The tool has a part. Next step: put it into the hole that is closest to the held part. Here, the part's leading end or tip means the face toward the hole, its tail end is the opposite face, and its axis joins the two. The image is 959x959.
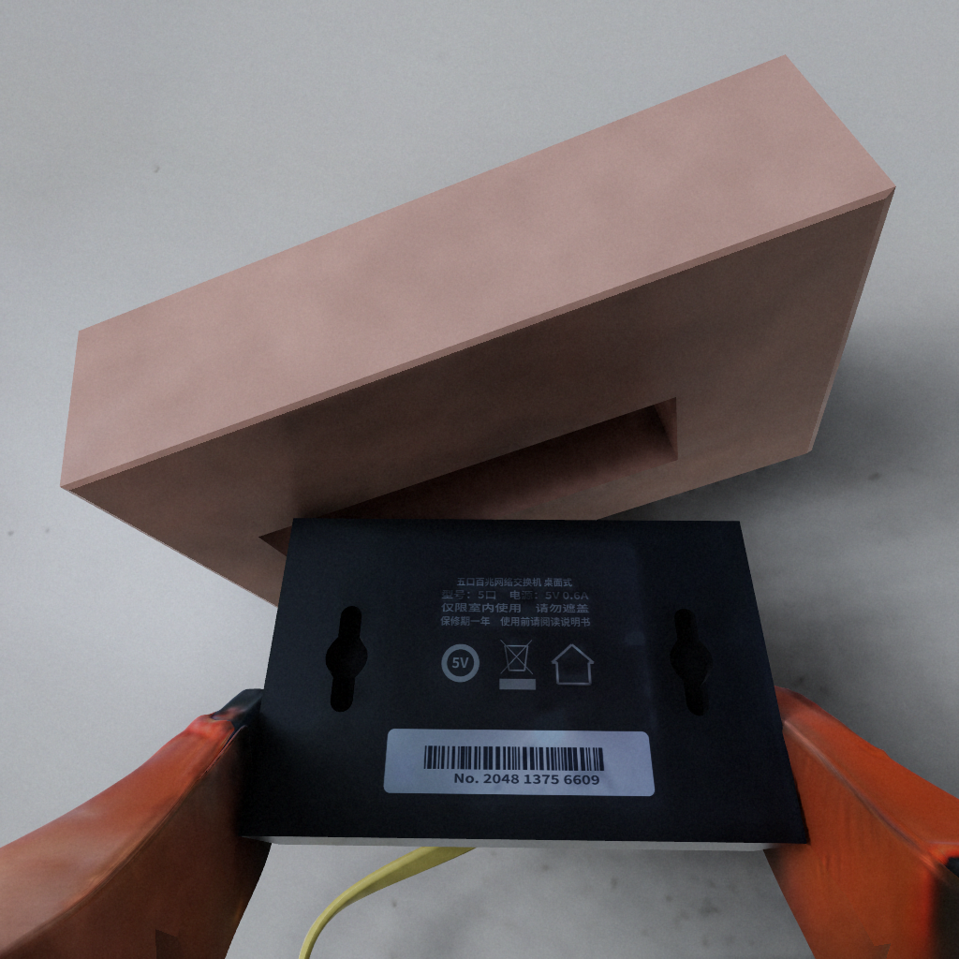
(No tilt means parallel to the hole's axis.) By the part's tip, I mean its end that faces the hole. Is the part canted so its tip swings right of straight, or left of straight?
Right
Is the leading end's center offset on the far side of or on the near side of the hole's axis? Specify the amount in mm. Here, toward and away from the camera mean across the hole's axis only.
4.0 mm to the far side
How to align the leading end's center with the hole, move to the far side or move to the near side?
near side
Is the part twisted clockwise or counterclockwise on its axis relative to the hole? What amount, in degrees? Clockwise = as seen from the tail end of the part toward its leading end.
15° clockwise
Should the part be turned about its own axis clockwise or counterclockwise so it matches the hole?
counterclockwise
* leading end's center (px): (513, 546)
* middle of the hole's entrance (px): (475, 496)
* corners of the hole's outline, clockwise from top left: (258, 536), (676, 397), (677, 459), (315, 576)
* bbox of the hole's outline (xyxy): [258, 397, 677, 576]
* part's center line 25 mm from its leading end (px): (515, 672)
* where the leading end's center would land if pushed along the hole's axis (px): (501, 500)
